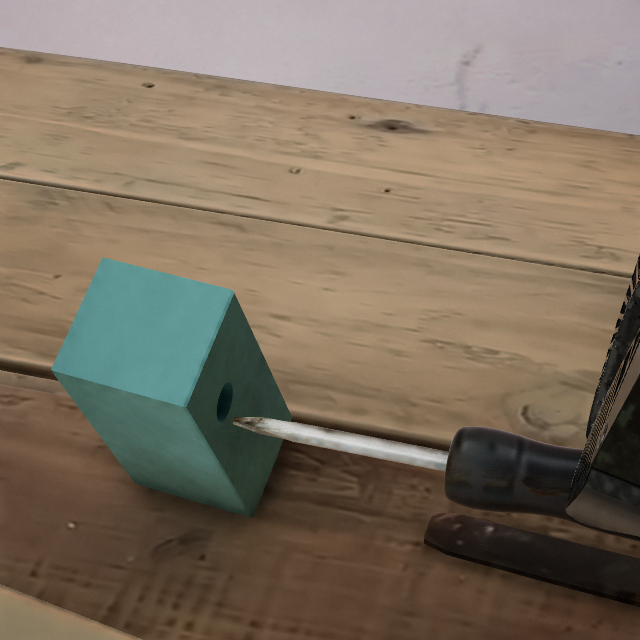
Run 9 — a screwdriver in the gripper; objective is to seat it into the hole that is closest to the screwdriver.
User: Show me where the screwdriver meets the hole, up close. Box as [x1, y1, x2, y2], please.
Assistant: [210, 350, 370, 510]
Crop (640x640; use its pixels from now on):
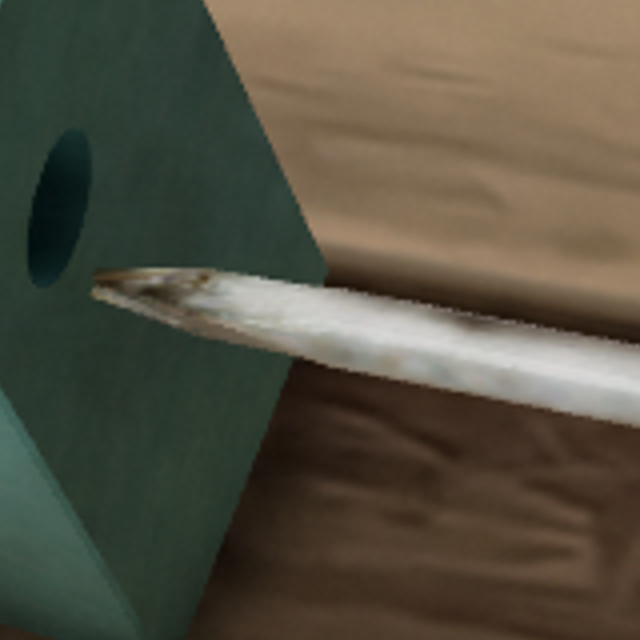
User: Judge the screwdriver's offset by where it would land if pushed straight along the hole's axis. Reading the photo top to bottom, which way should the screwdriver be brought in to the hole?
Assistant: Toward the top
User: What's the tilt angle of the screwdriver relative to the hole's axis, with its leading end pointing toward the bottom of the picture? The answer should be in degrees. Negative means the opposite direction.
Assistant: +4
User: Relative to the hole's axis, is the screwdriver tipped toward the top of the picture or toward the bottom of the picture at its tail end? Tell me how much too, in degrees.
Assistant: 4 degrees up
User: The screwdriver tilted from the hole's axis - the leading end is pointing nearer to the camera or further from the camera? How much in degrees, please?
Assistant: 4 degrees nearer
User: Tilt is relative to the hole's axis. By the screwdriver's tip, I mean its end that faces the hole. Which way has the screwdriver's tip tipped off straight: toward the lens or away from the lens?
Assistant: Toward the lens, by 4°.
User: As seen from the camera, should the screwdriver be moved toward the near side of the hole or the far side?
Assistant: near
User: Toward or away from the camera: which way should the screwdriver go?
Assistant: Toward the camera
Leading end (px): (92, 281)
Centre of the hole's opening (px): (59, 208)
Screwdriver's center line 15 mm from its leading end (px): (335, 329)
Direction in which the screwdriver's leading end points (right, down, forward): [-0.96, -0.17, 0.22]
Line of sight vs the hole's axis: 70 degrees
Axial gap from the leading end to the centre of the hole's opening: 2 mm
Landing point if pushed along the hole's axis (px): (61, 273)
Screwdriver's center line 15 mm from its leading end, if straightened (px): (326, 346)
